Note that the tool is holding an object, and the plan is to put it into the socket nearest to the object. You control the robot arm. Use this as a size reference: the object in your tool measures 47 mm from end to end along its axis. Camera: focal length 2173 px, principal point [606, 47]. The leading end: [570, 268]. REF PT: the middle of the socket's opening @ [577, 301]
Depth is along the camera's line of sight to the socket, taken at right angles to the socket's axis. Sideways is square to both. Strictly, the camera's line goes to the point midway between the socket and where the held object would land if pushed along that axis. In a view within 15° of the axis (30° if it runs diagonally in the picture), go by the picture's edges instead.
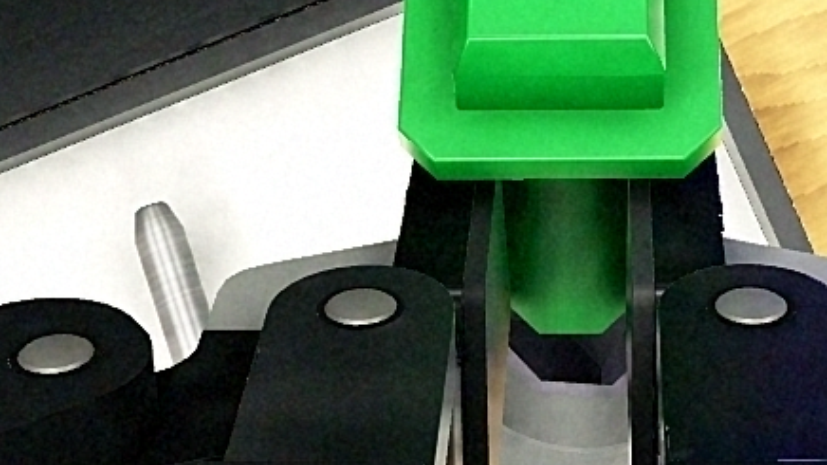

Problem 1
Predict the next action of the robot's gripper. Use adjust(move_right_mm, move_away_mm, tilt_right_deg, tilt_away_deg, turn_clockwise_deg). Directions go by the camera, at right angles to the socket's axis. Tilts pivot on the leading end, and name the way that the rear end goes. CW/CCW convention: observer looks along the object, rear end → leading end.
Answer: adjust(1.9, 3.3, 13, 0, 0)
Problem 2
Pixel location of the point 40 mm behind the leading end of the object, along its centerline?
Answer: [560, 15]
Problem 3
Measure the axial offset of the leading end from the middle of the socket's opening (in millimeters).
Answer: 13 mm
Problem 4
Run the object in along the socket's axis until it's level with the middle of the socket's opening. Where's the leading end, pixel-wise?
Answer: [544, 319]
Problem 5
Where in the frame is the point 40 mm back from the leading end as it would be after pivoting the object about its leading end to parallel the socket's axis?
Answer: [675, 68]
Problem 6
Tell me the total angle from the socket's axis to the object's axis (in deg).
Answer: 13.4°
